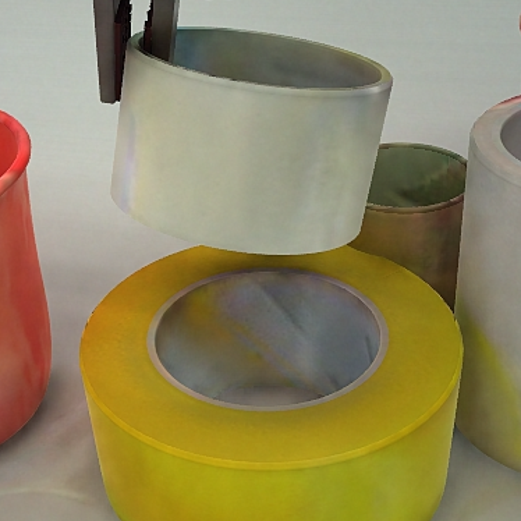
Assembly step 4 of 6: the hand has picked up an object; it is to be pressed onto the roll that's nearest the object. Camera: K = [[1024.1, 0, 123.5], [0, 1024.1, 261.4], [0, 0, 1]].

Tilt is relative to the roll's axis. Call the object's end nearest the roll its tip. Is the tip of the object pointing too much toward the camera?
Yes
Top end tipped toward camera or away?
away
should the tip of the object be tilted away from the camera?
yes
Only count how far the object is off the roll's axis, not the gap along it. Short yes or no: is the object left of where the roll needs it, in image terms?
Yes
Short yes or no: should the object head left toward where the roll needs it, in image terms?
No
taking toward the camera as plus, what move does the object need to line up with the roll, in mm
+26.9 mm
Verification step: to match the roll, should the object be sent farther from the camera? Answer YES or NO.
NO
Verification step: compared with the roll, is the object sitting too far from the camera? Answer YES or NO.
YES
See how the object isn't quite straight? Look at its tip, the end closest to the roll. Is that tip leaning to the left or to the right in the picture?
Left
